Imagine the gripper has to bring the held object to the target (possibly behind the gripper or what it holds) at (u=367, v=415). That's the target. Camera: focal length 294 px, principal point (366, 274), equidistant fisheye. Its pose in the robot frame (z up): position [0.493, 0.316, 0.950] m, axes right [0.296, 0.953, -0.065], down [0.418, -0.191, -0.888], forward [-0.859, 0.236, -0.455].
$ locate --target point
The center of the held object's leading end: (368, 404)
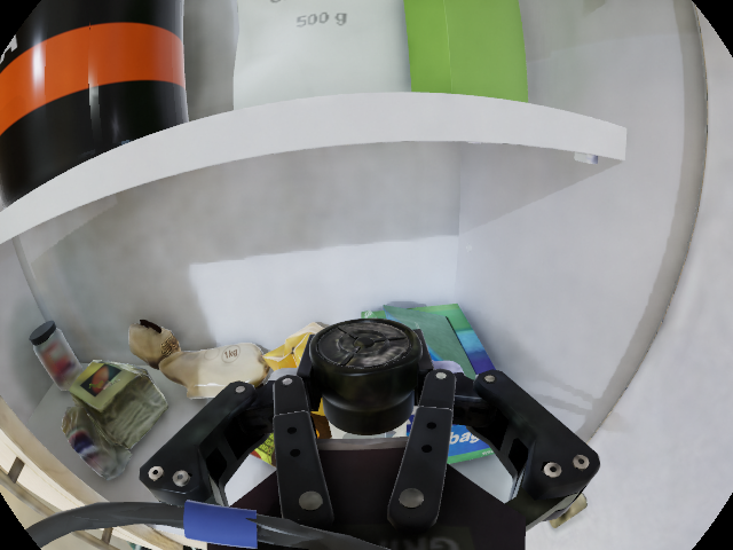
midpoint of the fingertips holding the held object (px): (366, 346)
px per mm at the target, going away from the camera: 1.5
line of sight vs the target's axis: 36°
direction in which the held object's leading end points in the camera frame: [0.06, 0.96, 0.29]
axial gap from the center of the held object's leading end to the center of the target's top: 4.3 mm
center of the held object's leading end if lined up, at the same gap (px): (366, 410)
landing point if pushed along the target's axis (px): (368, 409)
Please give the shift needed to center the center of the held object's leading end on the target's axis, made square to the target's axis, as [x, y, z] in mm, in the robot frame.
[3.3, -2.1, 0.0]
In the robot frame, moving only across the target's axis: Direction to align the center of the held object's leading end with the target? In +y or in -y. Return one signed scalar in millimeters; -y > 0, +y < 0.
2.1
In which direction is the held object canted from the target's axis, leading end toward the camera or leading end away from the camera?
toward
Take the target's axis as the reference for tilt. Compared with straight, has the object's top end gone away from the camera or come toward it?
Away
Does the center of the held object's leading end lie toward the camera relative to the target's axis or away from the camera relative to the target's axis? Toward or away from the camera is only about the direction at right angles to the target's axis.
away
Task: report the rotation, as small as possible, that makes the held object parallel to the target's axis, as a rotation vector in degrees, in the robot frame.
[3, 10, 0]
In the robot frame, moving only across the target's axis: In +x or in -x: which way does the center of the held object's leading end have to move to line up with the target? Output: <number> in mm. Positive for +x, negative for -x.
3.3
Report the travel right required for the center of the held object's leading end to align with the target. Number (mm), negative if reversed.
-1.3
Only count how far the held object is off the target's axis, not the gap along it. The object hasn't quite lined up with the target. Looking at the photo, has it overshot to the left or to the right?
It has overshot to the right.
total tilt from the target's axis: 10°
